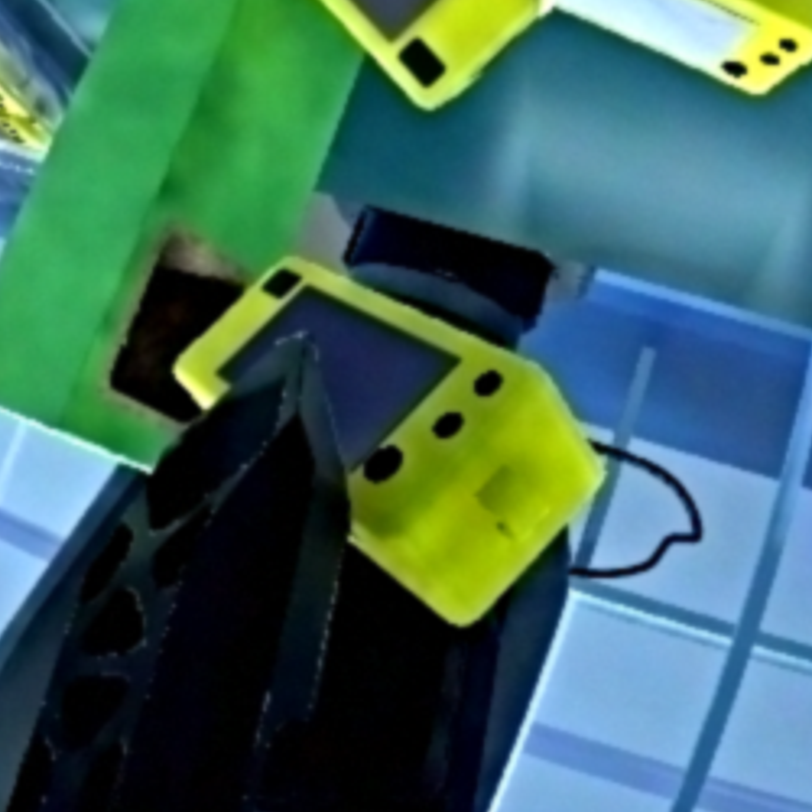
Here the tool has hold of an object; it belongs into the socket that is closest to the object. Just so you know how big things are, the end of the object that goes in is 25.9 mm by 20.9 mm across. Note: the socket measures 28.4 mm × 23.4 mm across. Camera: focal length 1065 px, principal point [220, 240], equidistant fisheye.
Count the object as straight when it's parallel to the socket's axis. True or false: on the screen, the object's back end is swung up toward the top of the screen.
False
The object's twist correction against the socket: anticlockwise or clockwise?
The twist correction is anticlockwise.
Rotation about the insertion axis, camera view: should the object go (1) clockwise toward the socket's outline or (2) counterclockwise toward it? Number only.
2
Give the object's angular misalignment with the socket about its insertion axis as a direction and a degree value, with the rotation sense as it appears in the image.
clockwise 18 deg
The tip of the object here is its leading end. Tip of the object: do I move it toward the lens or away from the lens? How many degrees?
Toward the lens, 19°
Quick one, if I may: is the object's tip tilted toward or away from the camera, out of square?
Away
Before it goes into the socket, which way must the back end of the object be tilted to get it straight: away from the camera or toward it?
The back end must be tilted 19° away from the camera.
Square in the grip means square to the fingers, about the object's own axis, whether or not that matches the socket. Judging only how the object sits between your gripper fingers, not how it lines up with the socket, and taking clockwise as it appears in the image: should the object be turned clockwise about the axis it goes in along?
No
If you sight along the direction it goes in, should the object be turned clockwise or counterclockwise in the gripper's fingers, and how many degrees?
Counterclockwise, 5 degrees
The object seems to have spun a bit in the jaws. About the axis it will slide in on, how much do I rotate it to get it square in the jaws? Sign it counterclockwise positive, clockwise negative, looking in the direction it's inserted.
5°
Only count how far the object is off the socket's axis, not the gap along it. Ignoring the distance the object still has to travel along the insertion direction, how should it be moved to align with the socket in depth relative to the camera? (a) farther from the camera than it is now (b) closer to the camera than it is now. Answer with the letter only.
a
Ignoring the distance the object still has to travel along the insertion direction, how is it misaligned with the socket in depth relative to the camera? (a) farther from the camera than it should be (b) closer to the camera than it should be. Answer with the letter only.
b
